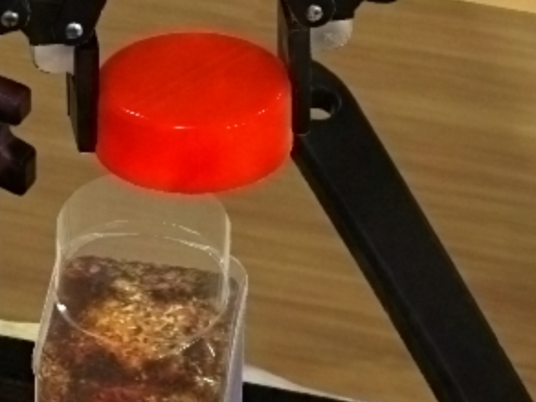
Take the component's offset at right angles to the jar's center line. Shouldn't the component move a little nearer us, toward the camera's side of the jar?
Yes
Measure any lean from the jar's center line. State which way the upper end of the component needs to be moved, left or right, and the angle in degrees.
Right, 2 degrees
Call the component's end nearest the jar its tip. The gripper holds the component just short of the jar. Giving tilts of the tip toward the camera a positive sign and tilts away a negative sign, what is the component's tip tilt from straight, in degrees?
+11°
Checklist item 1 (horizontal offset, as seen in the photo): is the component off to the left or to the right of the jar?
Right
